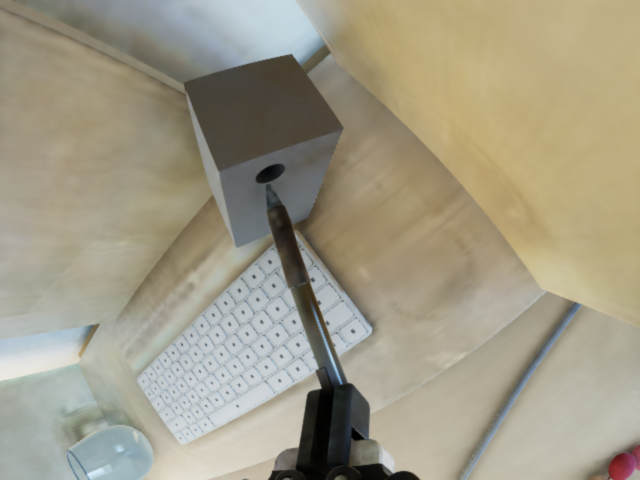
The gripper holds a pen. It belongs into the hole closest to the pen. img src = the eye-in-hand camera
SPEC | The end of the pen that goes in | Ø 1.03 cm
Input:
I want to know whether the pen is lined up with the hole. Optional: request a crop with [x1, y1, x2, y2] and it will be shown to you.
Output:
[200, 130, 340, 270]
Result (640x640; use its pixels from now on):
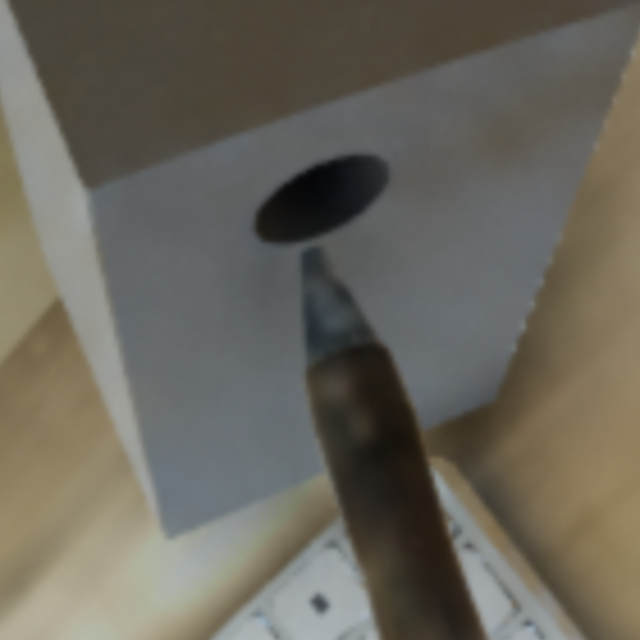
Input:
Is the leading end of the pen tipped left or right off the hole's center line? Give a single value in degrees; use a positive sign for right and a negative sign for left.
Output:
8
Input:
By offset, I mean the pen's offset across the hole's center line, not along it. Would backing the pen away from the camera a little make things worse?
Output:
Yes
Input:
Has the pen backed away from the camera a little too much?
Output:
Yes
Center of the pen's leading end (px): (311, 250)
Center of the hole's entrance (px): (322, 200)
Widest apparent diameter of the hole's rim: 149 px
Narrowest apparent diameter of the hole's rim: 65 px
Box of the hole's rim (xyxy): [254, 154, 390, 244]
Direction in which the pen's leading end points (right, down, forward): [-0.33, -0.93, 0.19]
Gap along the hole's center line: 2.1 mm
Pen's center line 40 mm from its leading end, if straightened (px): (483, 589)
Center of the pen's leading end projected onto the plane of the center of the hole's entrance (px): (303, 234)
